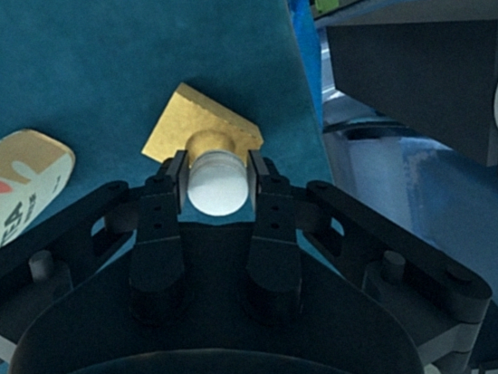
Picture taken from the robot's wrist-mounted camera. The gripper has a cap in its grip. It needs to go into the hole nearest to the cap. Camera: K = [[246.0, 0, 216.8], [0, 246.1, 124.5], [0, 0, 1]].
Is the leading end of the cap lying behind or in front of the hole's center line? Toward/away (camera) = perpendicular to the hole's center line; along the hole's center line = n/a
in front
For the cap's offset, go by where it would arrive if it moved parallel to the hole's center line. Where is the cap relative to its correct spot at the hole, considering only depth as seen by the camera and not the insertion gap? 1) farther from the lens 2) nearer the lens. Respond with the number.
2
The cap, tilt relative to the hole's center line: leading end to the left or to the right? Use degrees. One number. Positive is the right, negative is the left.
0
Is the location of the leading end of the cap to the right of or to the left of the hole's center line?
right
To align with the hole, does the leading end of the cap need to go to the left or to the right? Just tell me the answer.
left
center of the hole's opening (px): (210, 152)
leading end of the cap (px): (218, 174)
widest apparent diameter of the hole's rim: 52 px
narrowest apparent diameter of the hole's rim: 46 px
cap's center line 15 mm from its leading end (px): (218, 188)
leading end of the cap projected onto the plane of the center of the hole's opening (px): (218, 150)
